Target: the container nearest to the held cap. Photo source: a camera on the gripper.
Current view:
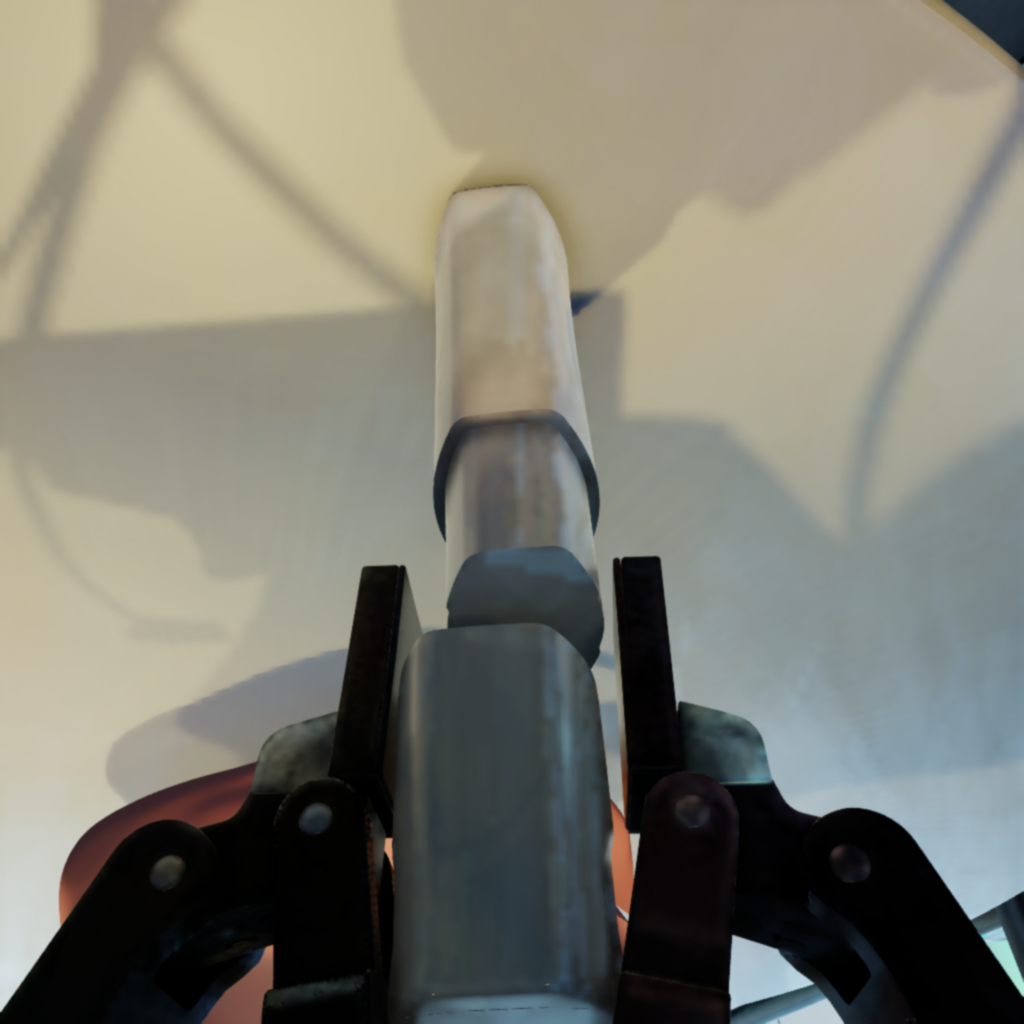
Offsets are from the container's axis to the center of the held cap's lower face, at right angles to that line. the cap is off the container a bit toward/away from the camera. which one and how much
away, 1.4 mm
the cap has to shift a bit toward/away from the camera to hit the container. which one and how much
toward, 1.4 mm
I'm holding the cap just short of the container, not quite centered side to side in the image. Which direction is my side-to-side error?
Leftward.
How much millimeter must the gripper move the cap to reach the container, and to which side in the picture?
4.4 mm to the right
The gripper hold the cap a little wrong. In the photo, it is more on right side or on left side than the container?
Left side
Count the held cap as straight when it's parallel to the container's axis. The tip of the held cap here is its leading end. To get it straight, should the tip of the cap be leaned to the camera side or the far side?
Lean it 6° to the far side.
